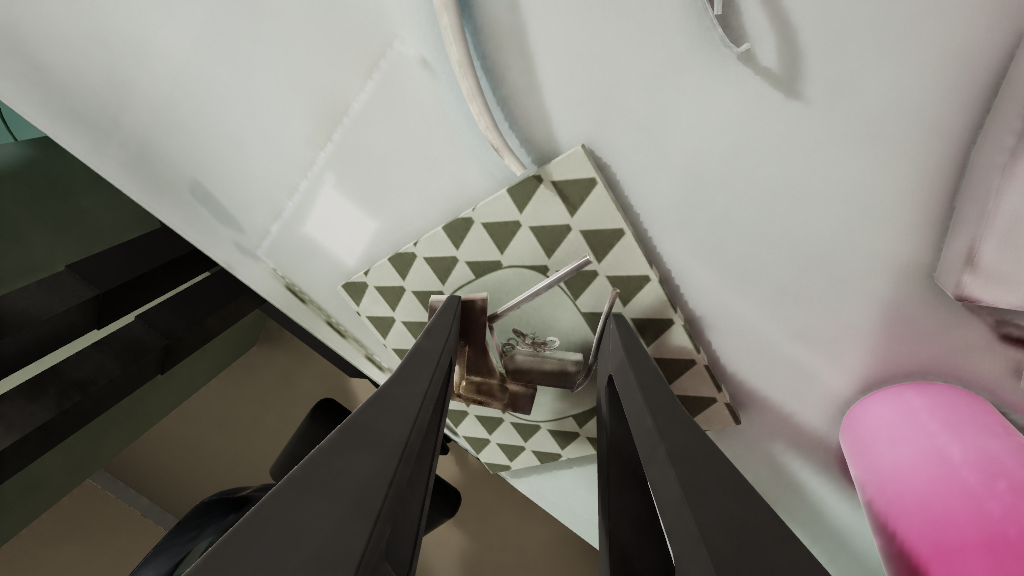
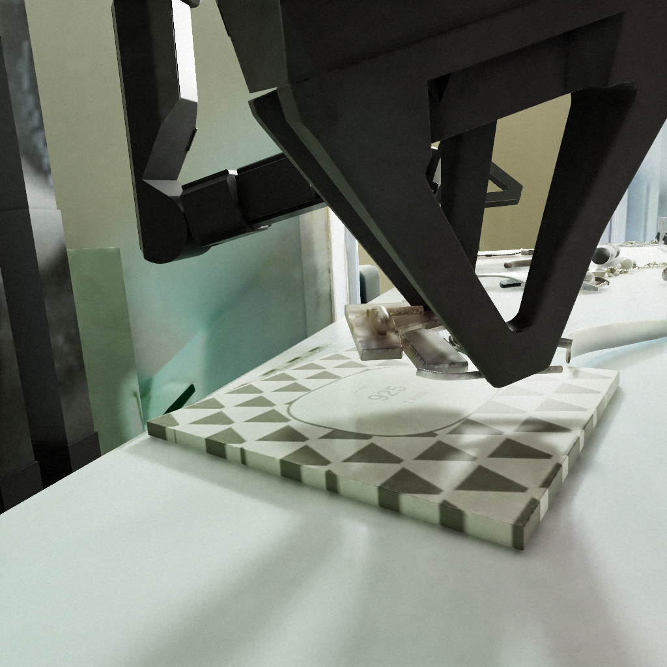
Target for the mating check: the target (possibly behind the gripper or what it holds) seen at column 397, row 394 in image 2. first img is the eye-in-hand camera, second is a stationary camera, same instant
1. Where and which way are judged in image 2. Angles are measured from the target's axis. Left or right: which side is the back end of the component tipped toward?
Right
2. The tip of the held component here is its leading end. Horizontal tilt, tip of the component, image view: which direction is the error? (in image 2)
Left
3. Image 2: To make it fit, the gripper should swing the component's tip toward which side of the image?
Right
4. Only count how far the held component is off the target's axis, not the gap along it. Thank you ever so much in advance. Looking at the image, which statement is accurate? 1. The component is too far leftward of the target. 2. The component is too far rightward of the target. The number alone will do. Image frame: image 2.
2
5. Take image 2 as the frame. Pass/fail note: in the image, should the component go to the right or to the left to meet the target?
To the left
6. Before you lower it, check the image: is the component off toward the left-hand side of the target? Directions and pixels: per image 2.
No
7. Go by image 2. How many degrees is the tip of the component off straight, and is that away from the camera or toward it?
12°, away from the camera
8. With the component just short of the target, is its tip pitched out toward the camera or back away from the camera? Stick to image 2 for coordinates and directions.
Back away from the camera
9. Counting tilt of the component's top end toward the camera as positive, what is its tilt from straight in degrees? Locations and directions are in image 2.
12°
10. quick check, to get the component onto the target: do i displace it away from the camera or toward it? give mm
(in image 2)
toward the camera, 6.2 mm
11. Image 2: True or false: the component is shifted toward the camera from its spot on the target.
False
